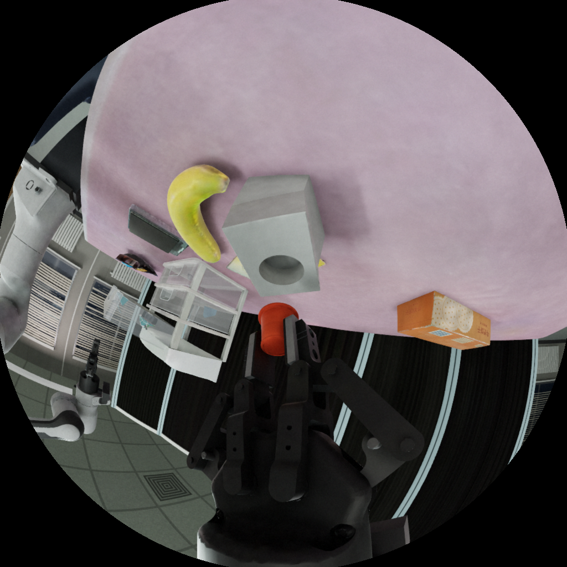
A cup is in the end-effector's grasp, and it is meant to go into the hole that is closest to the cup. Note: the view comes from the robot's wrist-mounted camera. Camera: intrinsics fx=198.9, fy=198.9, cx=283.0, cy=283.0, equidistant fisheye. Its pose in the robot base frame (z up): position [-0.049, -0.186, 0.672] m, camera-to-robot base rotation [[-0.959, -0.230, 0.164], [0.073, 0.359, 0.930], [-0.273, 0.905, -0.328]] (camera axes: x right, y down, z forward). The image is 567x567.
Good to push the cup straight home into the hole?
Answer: No. Swing the cup's back end 19° further from the camera, pivoting on its leading end. Move the cup 21.8 mm nearer to the camera. Then push it straight in.
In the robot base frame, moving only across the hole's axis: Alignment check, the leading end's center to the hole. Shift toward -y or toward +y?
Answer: -y
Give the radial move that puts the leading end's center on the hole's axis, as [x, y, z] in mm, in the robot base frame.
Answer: [-0.9, -20.7, -6.5]
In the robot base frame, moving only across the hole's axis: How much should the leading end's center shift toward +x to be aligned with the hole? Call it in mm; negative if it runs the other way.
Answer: -0.9
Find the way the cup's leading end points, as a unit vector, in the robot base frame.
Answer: [0.24, 0.58, -0.78]
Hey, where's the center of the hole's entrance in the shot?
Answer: (281, 271)
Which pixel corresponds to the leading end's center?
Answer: (278, 317)
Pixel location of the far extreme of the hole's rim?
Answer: (280, 285)
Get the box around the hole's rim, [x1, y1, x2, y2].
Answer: [259, 255, 304, 285]
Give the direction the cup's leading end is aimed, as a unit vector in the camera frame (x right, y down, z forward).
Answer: [0.02, -0.56, 0.83]
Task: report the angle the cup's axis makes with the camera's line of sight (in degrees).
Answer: 44°
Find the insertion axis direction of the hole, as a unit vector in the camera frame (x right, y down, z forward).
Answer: [0.04, -0.79, 0.61]
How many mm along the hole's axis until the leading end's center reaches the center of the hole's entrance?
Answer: 27.8 mm
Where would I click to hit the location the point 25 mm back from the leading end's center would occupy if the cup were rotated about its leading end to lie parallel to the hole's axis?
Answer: (276, 348)
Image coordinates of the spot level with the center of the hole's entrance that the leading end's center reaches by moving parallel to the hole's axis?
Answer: (280, 288)
